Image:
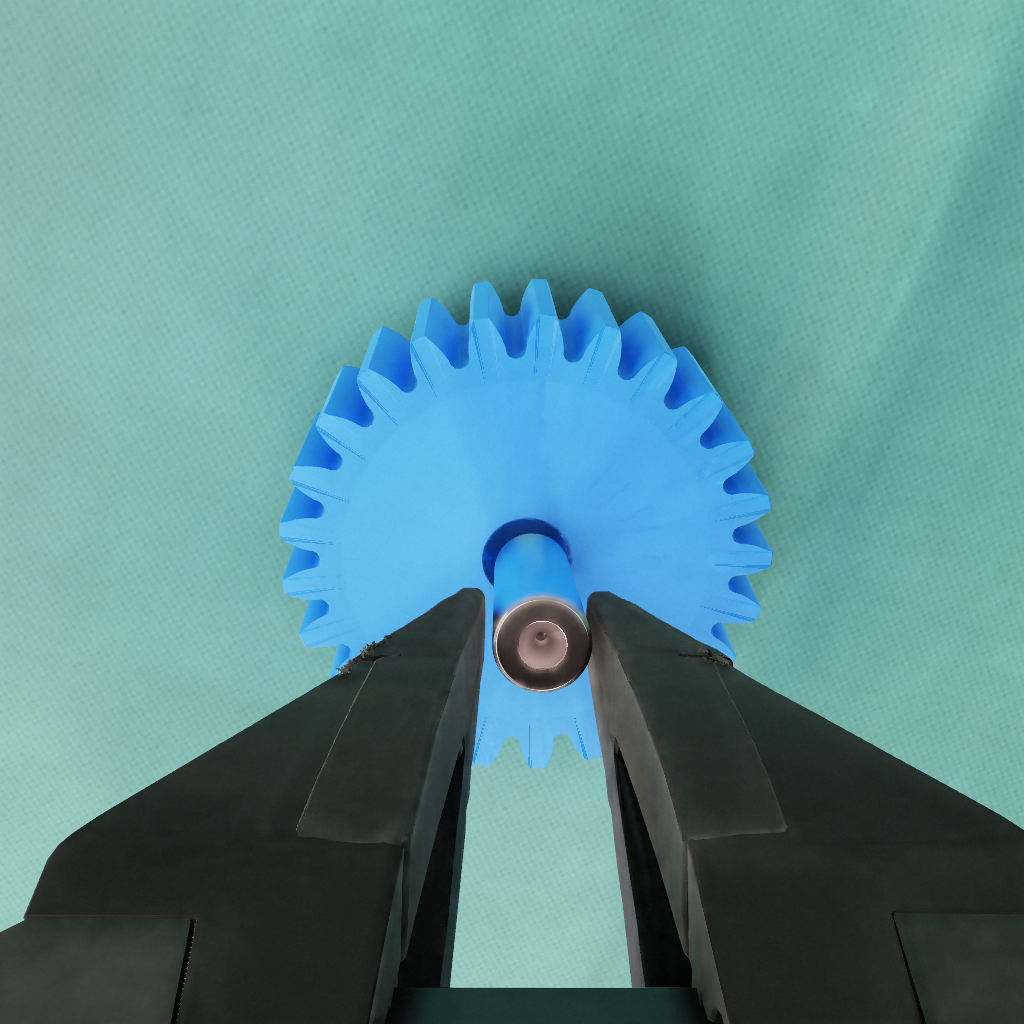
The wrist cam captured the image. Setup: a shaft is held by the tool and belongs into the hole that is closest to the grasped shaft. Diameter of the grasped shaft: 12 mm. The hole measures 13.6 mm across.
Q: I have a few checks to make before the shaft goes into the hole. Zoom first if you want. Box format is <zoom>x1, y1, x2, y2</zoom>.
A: <zoom>390, 500, 760, 870</zoom>
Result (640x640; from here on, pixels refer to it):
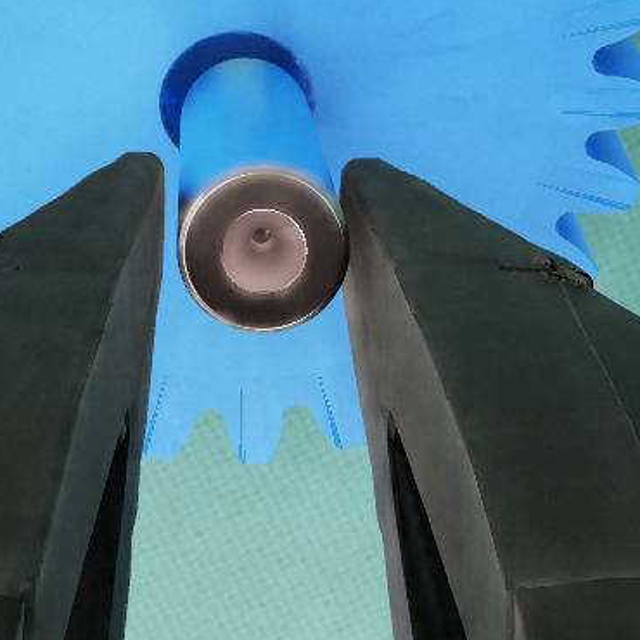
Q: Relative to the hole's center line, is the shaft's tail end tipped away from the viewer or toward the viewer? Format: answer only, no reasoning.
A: Toward
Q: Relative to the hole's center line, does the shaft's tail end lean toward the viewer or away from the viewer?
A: Toward
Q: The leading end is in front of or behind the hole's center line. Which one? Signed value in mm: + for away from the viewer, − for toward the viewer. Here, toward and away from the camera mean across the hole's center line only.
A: +0.1
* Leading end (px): (245, 120)
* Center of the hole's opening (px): (237, 103)
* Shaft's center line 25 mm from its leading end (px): (253, 176)
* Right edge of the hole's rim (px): (308, 96)
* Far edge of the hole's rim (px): (242, 167)
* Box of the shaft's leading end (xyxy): [181, 57, 309, 183]
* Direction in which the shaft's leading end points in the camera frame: [-0.01, -0.13, 0.99]
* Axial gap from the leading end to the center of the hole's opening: 4.1 mm
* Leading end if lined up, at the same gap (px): (238, 120)
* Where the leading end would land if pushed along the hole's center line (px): (243, 103)
